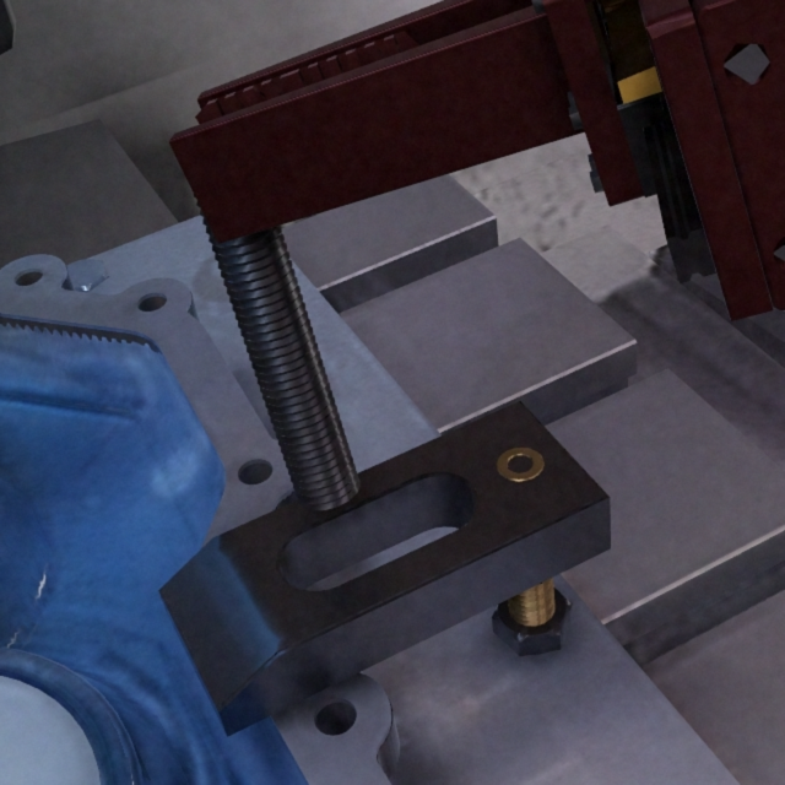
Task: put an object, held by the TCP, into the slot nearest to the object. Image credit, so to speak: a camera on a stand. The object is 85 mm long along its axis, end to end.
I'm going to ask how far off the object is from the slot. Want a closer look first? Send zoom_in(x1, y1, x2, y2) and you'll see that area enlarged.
zoom_in(80, 190, 550, 660)
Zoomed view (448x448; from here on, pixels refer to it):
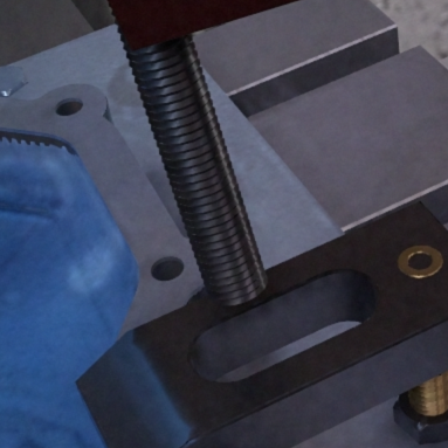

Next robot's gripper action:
Swing the object's back end 5° to the right and 12° nearer to the camera, pivoting on its lower end. Shift the object 9.7 mm to the right and 4.6 mm nearer to the camera. Then slide it straight in.

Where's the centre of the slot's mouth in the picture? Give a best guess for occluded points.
[286, 323]

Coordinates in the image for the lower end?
[237, 286]

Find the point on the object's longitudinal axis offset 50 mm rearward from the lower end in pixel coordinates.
[177, 103]

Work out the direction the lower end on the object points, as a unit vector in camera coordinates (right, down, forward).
[0.24, 0.84, 0.49]

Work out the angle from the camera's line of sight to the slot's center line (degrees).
43°

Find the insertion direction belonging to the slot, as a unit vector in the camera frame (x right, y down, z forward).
[0.13, 0.74, 0.66]

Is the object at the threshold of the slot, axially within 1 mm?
No

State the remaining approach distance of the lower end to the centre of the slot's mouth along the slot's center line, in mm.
11.2 mm

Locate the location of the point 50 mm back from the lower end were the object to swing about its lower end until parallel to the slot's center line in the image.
[200, 124]

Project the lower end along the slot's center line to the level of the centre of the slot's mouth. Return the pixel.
[244, 318]

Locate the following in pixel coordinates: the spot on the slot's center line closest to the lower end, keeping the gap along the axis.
[280, 291]
